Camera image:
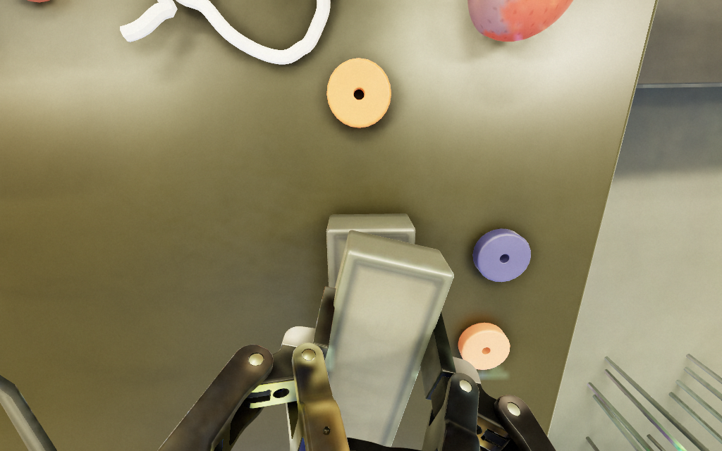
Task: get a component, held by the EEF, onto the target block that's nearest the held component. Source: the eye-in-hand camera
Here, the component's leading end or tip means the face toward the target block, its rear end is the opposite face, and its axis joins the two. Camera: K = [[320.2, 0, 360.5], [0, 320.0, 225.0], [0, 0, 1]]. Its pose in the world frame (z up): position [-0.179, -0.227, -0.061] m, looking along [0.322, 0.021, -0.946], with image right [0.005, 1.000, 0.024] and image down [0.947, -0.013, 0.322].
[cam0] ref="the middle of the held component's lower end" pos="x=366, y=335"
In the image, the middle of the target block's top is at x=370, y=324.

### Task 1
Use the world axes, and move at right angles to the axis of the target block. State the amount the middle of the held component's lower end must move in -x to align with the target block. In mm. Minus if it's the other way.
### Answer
0.8

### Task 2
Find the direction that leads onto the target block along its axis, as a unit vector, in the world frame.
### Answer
[0.00, 0.00, -1.00]

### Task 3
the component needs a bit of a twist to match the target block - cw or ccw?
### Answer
ccw

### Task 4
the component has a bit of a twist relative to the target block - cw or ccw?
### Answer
cw

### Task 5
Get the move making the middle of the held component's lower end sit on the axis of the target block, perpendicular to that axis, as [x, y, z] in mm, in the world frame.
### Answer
[-0.8, 2.8, 0.0]

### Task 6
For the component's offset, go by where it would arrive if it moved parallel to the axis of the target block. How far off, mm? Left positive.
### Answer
2.9 mm

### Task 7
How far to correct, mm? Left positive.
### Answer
-2.9 mm

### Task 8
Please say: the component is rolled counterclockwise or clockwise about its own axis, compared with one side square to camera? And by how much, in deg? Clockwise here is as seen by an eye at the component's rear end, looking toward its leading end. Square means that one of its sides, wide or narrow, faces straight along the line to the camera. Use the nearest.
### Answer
16 deg clockwise

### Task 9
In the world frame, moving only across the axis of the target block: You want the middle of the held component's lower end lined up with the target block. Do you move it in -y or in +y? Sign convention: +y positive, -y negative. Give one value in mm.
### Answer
2.8

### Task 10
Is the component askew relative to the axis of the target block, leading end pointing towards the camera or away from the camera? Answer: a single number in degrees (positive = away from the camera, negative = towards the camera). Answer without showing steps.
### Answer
1
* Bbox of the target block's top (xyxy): [325, 228, 416, 402]
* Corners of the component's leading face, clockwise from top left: x=349, y=228, x=439, y=249, x=380, y=421, x=305, y=407
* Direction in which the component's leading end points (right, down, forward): [0.00, -0.31, 0.95]
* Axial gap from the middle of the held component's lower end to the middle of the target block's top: 9.5 mm
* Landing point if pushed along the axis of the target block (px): x=366, y=325
